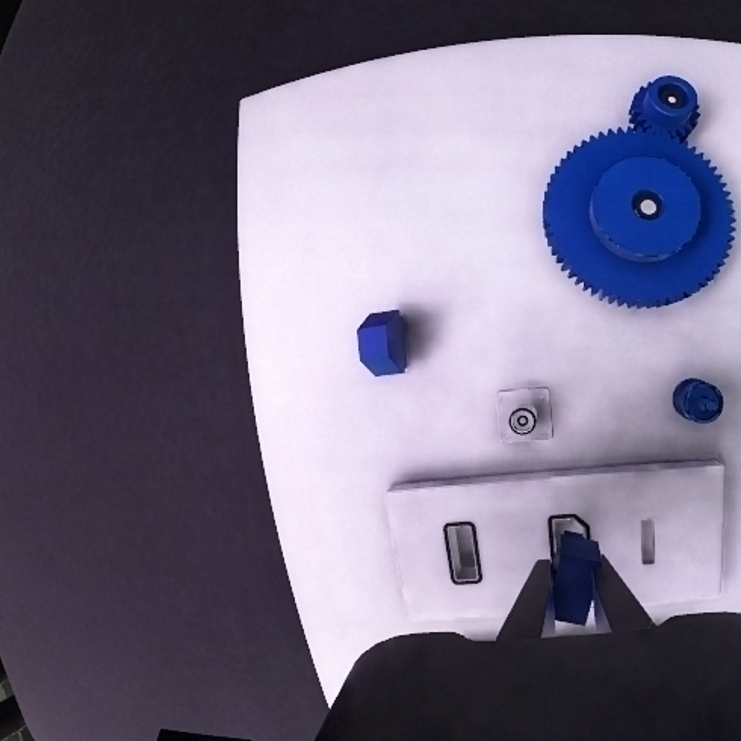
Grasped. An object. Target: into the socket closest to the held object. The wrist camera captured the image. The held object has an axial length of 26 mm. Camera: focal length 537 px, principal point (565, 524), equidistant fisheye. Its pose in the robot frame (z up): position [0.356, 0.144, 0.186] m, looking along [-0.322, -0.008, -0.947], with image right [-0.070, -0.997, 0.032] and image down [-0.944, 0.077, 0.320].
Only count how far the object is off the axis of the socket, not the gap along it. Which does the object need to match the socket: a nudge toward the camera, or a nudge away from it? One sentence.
It needs a nudge toward the camera.
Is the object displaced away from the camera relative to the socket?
Yes
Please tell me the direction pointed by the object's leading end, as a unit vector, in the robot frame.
[0.02, -0.01, -1.00]
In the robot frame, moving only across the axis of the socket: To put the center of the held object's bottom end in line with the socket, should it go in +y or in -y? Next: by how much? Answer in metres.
0.000 m
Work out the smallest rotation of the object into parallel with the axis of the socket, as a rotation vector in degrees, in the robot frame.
[1, 1, 0]
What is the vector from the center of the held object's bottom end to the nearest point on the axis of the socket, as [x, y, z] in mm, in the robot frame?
[0.9, -0.4, 0.0]
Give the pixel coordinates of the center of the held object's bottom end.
(570, 555)
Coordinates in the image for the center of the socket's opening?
(570, 545)
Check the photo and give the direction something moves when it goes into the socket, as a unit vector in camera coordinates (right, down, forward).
[-0.03, -0.32, 0.95]
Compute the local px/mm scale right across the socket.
2.9
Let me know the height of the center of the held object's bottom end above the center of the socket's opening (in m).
0.007
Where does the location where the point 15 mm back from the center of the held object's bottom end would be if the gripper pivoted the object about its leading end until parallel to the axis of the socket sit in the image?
(572, 573)
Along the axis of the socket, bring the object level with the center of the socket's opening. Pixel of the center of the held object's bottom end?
(569, 548)
